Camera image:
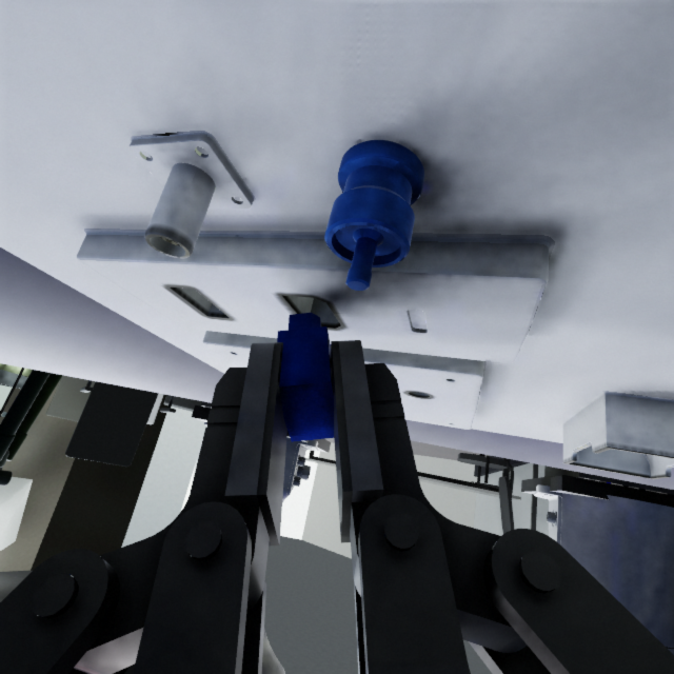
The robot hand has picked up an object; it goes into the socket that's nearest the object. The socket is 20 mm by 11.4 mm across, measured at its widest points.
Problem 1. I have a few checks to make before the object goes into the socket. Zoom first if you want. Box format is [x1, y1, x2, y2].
[200, 240, 390, 430]
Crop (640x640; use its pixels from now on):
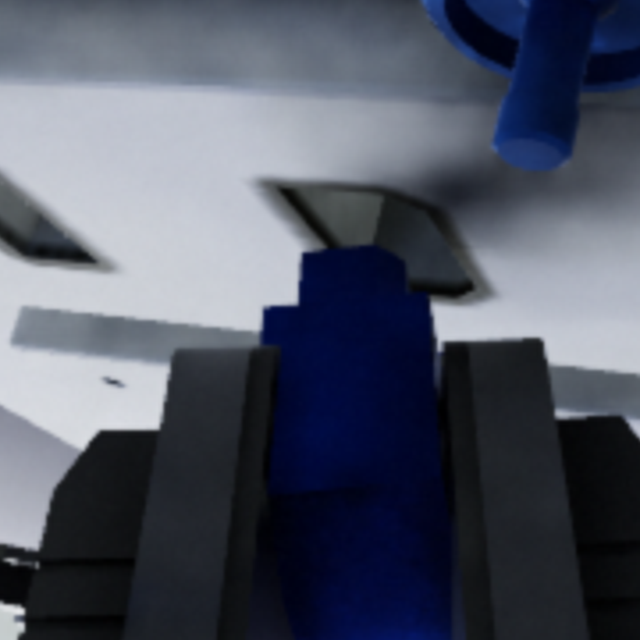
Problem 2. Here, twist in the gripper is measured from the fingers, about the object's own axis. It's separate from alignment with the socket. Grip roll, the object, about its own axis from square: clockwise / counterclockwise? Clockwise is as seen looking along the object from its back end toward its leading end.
counterclockwise
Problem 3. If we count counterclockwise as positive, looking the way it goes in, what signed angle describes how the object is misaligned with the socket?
-8°
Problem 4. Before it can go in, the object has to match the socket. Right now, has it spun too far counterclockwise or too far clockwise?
clockwise
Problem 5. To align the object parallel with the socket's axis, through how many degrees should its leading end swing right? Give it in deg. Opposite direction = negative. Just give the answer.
10
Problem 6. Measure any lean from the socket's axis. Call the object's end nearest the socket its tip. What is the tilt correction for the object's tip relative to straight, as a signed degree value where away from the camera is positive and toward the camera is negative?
-30°
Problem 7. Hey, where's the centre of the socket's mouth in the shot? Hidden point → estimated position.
x=385, y=248
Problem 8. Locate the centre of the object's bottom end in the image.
x=366, y=324
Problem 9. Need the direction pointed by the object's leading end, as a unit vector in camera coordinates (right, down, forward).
[-0.06, -0.68, 0.73]
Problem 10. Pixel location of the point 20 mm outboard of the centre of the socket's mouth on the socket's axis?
x=329, y=483
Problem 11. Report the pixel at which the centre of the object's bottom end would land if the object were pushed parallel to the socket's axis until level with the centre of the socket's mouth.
x=385, y=248
